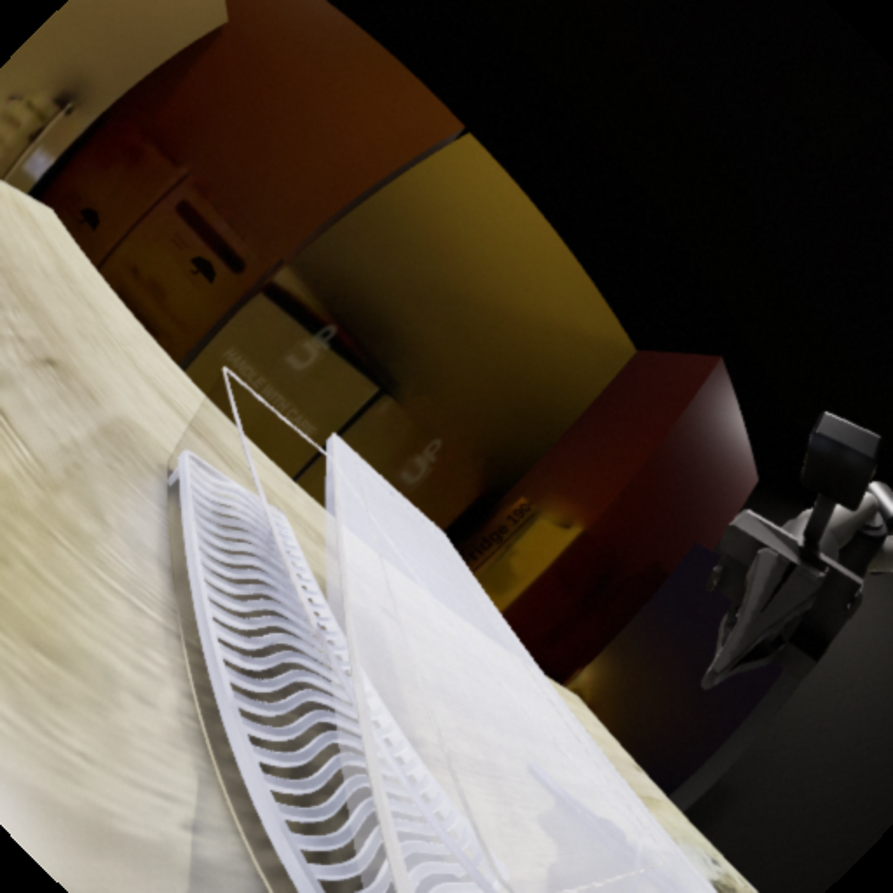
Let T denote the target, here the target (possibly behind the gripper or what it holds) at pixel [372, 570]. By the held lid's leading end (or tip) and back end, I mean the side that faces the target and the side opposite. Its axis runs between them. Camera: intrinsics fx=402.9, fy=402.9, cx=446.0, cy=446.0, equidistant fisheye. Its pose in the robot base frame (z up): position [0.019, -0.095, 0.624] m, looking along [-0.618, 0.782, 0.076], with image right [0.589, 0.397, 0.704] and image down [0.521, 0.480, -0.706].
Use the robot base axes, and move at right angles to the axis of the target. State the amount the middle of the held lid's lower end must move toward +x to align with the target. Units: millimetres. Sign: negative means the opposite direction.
-22.5
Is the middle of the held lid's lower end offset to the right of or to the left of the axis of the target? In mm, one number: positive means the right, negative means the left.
27.8
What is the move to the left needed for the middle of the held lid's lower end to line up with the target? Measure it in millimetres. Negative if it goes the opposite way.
27.8
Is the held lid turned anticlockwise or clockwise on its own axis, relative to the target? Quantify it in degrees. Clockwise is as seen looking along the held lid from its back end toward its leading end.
Clockwise, 26 deg
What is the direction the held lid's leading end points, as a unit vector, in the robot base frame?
[-0.01, 0.03, -1.00]
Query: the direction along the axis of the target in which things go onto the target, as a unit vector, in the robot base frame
[0.00, 0.00, -1.00]
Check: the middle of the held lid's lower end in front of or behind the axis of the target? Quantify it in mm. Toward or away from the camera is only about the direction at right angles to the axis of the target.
Hard to tell from this view: somewhere between 0.0 mm and 11.0 mm behind. I'd look again from closer, or from another side.
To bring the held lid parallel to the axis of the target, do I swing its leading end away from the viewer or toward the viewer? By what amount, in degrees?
Toward, 2 deg
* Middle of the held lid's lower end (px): (438, 609)
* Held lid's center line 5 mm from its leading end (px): (448, 600)
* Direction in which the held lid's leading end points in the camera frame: [-0.70, 0.71, -0.05]
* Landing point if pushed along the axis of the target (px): (426, 621)
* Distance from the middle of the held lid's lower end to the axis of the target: 28.2 mm
